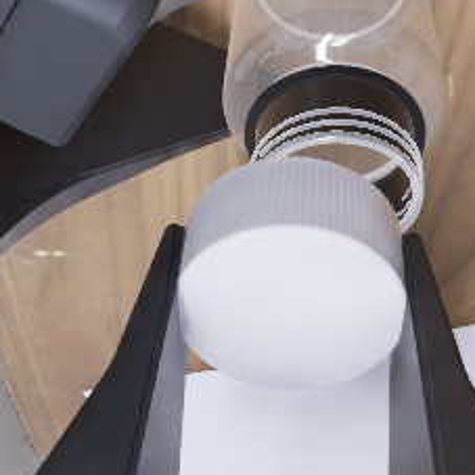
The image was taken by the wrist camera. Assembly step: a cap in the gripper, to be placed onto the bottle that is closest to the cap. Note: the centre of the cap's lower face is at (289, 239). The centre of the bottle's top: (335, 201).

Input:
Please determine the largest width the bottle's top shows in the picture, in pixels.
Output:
177
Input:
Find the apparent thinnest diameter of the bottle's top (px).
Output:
121
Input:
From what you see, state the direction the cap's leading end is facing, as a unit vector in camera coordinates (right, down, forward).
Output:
[0.04, -0.63, 0.77]
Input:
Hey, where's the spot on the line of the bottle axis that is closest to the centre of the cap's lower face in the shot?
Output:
(336, 257)
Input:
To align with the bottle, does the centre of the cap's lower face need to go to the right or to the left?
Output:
right
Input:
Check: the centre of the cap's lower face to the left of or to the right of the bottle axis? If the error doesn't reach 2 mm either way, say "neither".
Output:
left
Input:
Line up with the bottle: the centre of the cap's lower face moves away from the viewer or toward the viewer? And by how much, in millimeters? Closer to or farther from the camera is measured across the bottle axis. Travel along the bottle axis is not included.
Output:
4.8 mm away
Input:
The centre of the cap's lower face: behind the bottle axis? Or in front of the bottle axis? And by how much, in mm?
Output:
4.8 mm in front
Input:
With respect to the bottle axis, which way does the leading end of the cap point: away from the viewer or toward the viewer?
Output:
away
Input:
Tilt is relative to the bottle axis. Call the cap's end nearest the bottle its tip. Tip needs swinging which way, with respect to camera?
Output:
Toward the camera.
